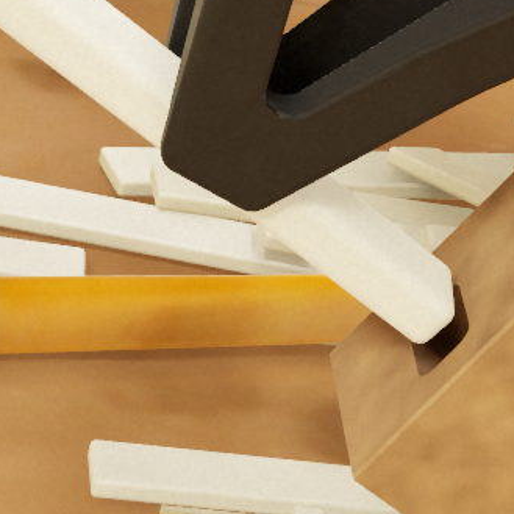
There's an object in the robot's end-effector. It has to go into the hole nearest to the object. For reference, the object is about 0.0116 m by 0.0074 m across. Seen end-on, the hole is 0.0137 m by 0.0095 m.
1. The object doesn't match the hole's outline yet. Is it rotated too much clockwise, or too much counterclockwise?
It's rotated too much clockwise.
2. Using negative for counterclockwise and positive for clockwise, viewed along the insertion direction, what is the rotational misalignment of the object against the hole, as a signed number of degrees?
+6°
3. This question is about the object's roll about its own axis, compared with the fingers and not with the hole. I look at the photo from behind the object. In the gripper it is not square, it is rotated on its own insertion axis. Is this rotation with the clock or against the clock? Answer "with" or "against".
with
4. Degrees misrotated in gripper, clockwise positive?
+7°
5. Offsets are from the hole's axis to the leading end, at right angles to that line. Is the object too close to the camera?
No.
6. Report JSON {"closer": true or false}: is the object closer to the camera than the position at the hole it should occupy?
{"closer": false}
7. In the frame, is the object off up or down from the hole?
up
